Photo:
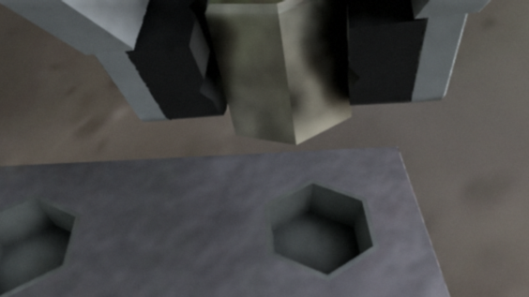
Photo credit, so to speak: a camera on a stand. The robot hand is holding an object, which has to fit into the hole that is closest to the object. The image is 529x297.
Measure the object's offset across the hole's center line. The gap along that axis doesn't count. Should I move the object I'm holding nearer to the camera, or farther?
I should move it nearer.
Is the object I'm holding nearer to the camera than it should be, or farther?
It's farther than it should be.
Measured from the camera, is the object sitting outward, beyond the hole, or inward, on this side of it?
Outward
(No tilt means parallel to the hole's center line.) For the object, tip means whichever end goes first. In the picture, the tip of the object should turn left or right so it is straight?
left
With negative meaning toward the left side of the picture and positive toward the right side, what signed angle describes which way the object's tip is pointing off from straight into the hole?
+10°
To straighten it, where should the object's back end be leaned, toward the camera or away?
It should be leaned toward the camera.
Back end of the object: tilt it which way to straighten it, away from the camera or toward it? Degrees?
Toward the camera, 10°
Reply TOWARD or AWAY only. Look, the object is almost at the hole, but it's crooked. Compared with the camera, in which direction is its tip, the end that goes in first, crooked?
TOWARD
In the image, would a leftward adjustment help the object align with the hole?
No
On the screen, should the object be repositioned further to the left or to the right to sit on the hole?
It should be repositioned further to the right.
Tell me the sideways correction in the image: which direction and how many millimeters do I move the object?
Right, 8.9 mm
